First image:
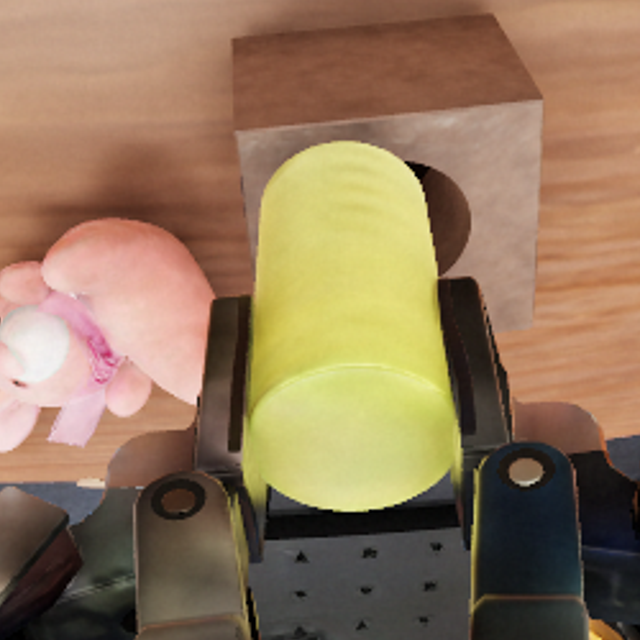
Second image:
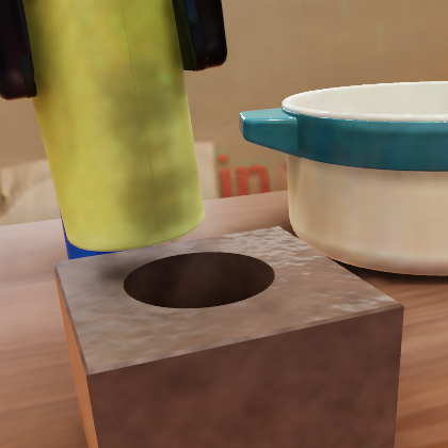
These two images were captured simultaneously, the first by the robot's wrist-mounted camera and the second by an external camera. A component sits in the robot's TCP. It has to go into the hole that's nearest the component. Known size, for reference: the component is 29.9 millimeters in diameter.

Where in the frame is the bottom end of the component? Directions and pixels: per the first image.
(343, 211)

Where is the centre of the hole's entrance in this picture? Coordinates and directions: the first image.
(391, 231)

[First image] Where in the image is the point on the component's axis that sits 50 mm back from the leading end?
(352, 405)

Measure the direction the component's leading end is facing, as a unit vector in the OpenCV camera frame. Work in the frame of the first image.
[0.00, -0.46, 0.89]

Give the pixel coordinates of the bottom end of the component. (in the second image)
(137, 226)

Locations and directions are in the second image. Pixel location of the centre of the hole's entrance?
(199, 277)

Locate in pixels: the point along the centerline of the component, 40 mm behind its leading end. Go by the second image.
(97, 26)

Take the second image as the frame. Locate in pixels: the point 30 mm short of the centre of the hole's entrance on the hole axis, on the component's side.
(188, 131)

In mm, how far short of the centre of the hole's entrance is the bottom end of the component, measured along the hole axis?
9.2 mm

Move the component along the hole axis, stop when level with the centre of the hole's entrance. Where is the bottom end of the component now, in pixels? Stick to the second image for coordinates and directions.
(141, 266)

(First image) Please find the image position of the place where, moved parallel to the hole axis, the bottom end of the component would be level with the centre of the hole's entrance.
(338, 184)

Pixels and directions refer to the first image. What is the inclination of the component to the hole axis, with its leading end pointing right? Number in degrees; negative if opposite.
4

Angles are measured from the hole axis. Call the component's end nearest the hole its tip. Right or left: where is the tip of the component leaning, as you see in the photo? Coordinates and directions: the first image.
right

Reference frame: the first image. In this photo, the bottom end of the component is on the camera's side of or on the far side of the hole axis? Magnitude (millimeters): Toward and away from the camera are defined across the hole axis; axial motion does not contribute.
Camera's side, 13.4 mm

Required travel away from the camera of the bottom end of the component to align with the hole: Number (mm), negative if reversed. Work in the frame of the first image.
13.4

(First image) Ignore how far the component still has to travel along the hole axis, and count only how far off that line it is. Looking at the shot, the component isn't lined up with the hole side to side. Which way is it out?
Left

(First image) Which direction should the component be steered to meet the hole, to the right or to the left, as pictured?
It should be steered to the right.

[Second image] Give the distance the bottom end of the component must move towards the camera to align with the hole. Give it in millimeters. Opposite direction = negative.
9.7

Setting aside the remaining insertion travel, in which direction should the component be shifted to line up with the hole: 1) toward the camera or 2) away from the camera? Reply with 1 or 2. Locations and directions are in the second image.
1
